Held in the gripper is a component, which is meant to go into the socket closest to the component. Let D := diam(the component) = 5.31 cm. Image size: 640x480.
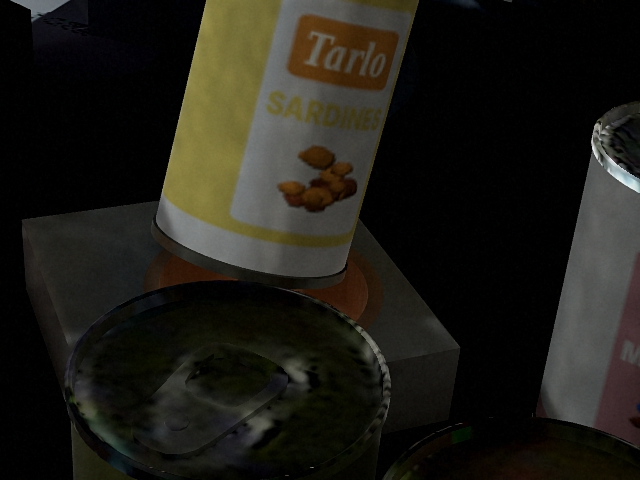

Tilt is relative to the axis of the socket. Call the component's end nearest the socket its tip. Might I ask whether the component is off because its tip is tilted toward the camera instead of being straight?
Yes
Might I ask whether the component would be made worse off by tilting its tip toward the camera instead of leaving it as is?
Yes
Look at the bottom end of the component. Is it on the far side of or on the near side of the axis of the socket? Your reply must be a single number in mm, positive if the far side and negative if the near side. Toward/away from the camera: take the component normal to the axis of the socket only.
1.5
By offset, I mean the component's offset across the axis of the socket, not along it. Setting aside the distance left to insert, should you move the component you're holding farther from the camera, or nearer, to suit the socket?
Nearer
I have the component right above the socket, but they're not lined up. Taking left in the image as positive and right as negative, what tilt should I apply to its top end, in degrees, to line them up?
11°
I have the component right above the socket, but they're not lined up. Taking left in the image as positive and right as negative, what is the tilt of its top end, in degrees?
-11°
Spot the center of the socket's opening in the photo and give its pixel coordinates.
(264, 285)
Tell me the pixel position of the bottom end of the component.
(248, 249)
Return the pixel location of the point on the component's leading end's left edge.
(151, 226)
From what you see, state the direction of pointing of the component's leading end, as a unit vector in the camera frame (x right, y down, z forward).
[-0.25, 0.93, 0.27]
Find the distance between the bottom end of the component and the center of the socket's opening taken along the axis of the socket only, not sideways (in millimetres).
10.2 mm
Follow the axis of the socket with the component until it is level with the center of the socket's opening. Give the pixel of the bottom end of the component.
(247, 281)
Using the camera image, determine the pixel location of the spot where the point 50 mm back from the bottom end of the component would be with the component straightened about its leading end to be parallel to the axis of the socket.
(257, 79)
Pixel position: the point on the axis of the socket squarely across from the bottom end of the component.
(265, 253)
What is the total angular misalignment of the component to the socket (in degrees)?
19°
